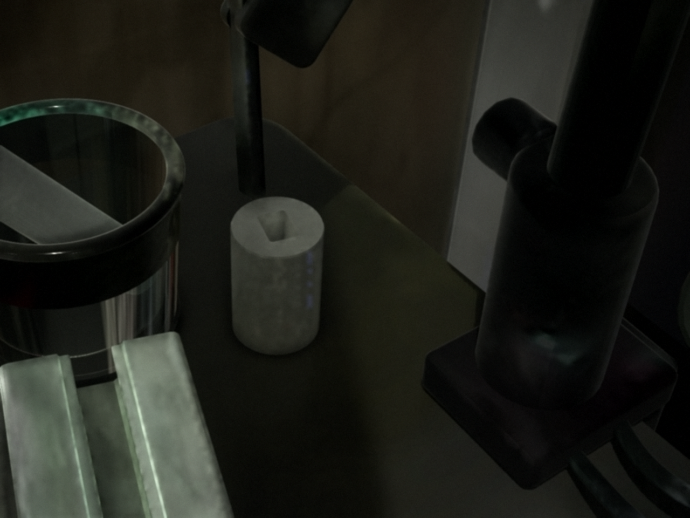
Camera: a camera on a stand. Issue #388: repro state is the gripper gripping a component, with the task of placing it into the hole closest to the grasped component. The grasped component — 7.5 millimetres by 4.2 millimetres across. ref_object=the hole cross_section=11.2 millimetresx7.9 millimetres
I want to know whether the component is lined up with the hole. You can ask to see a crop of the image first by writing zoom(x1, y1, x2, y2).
zoom(170, 50, 410, 290)
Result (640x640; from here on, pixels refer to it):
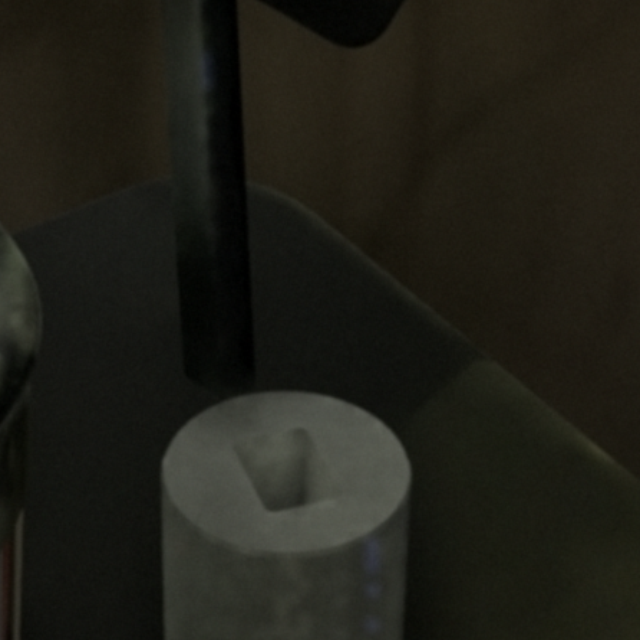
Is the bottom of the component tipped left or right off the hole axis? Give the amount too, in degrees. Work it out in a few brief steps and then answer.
Bottom at x=220, y=385
30 mm back along its center line: x=203, y=93
If it were straight, that would be at x=219, y=129
The difference has a component of 16.9 px left
At about 10.87 px/mm, that's 16.9 / 10.87 = 1.6 mm
Its top leans asin(1.6 / 30) = 3° that way, so its bottom points right
Answer: Right, 3°
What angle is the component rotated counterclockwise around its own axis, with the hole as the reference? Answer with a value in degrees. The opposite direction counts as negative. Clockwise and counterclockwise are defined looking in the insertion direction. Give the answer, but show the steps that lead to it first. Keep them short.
Across its bottom, its midline runs from x=201, y=390 to x=238, y=379
Matched to the hole, that would run from x=199, y=389 to x=240, y=381
So it's rolled about 13° counterclockwise
Answer: 13
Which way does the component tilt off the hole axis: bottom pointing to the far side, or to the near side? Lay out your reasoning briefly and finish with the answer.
If it were straight, the component would be seen about 51° from end-on
It's seen about 64° from end-on
Its top leans 64 - 51 = 13° to the far side, so its bottom points to the near side
Answer: Near side
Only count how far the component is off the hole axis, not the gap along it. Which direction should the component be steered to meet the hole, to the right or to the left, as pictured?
It should be steered to the right.
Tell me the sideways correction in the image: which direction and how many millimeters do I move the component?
Right, 6.6 mm
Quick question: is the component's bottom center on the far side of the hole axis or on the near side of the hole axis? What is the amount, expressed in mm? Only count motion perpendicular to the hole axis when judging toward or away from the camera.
Far side, 4.1 mm
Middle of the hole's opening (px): x=286, y=469
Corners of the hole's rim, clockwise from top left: x=230, y=442, x=305, y=426, x=344, y=496, x=267, y=513
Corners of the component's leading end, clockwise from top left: x=182, y=377, x=218, y=366, x=258, y=393, x=221, y=404
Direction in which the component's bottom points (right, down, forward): [0.01, 0.87, 0.48]
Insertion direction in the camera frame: [-0.05, 0.74, 0.67]
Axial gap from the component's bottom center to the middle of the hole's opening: 7.2 mm
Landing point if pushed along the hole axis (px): x=220, y=441
